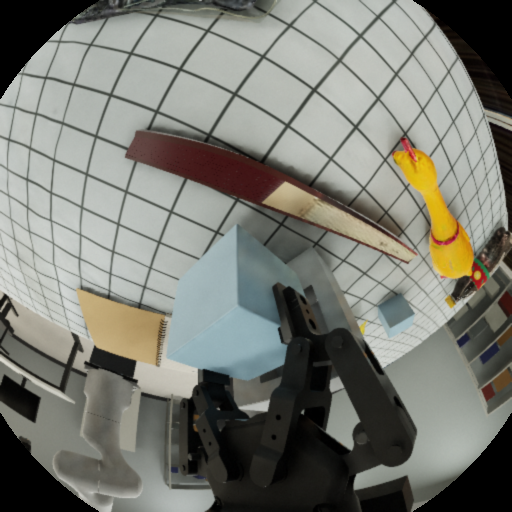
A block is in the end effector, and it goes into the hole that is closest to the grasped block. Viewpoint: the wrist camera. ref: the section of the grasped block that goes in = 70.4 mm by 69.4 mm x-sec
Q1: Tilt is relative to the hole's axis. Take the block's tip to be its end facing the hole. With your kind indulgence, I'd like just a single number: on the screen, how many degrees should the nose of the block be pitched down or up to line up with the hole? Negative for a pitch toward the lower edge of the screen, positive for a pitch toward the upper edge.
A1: -3°
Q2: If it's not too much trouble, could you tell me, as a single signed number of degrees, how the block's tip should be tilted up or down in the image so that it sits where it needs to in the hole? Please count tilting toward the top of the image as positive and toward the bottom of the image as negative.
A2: -3°
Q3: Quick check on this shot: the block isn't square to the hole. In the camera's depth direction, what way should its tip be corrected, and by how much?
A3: Away from the camera, 2°
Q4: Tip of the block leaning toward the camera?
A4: Yes
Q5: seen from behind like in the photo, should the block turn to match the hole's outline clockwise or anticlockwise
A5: clockwise
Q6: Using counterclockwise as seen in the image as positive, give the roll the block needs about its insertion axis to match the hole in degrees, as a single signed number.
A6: -2
